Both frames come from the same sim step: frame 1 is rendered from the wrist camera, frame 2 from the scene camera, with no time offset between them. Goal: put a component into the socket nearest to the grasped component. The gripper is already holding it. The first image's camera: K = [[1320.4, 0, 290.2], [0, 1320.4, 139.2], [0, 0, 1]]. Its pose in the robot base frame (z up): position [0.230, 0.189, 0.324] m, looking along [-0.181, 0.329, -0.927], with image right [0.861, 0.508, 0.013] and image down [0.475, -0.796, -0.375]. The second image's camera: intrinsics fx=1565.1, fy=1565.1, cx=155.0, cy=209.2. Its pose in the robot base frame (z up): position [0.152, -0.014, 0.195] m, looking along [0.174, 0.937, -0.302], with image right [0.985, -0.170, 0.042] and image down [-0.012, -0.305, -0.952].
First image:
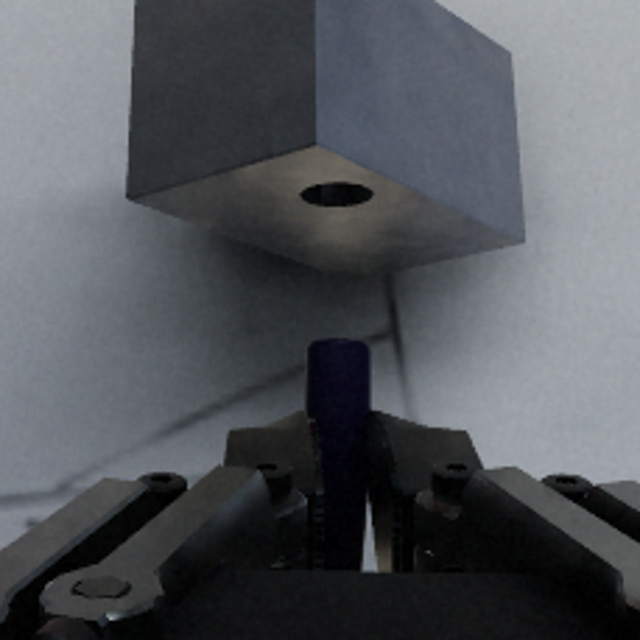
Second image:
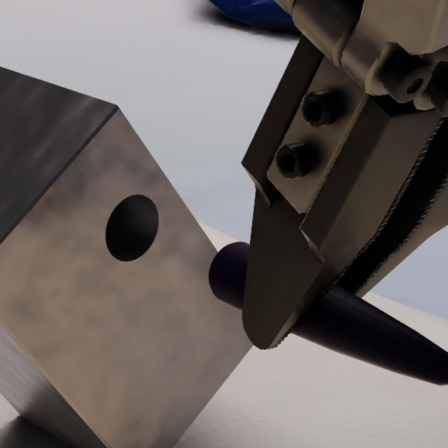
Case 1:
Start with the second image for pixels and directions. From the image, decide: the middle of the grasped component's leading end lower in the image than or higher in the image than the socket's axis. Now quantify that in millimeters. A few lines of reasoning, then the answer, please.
Leading end at (230, 269), socket at (132, 228)
Gap along the axis ≈ 27.1 mm
Pushed straight in, it lands at (131, 229)
Its miss has a component of 1.1 px down in the image
Scale that way ≈ 5.3 px/mm
Offset = 1.1 / 5.3 = 0.2 mm
Answer: Lower, 0.2 mm

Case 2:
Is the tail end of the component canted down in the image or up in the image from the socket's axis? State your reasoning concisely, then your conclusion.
Leading end at (230, 269)
30 mm back along its center line: (352, 327)
If it were straight, that would be at (356, 322)
The difference has a component of 6.1 px down in the image
At about 6.16 px/mm, that's 6.1 / 6.16 = 1.0 mm
Its tail end leans asin(1.0 / 30) = 2° that way, so its leading end points up in the image
Answer: Down

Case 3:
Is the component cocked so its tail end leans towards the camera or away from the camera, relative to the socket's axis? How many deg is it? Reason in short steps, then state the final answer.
If it were straight, the component would be seen about 48° from end-on
It's seen about 47° from end-on
Its tail end leans 48 - 47 = 1° towards the camera, so its leading end points away from the camera
Answer: Towards, 1°
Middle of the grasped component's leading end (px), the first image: (338, 345)
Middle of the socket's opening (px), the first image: (336, 195)
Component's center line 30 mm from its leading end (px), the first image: (336, 527)
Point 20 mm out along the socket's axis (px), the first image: (338, 304)
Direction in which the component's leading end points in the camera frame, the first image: [0.02, -0.93, 0.35]
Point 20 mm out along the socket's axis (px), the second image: (203, 257)
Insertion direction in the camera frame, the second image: [-0.65, -0.26, 0.72]
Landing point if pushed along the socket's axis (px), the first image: (335, 195)
